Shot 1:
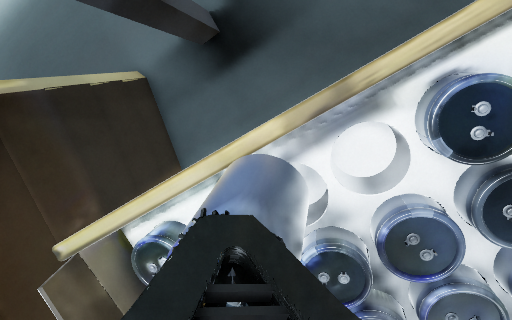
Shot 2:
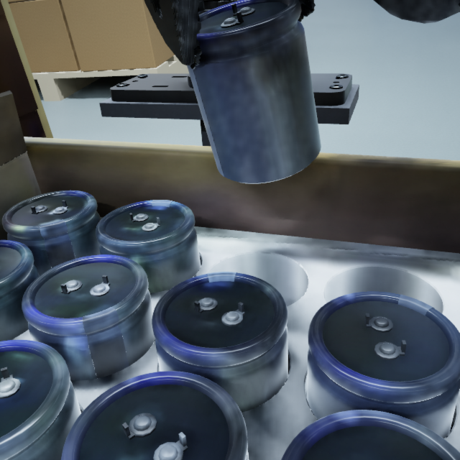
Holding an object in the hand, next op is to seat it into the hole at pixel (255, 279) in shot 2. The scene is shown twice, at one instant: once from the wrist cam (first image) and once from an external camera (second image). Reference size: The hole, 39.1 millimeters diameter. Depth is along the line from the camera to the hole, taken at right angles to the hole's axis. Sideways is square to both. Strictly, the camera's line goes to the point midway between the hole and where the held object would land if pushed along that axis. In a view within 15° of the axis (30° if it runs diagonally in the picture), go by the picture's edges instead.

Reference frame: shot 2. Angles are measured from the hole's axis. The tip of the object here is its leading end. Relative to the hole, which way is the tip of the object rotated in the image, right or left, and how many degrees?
Right, 10 degrees

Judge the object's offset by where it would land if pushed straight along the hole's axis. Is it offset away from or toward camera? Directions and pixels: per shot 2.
Away

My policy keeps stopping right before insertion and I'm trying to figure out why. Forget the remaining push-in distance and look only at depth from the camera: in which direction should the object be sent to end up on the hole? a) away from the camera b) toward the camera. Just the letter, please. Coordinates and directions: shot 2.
b

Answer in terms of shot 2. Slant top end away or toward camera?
away

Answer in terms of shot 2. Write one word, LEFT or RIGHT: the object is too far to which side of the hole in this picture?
RIGHT

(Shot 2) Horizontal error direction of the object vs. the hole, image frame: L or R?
R
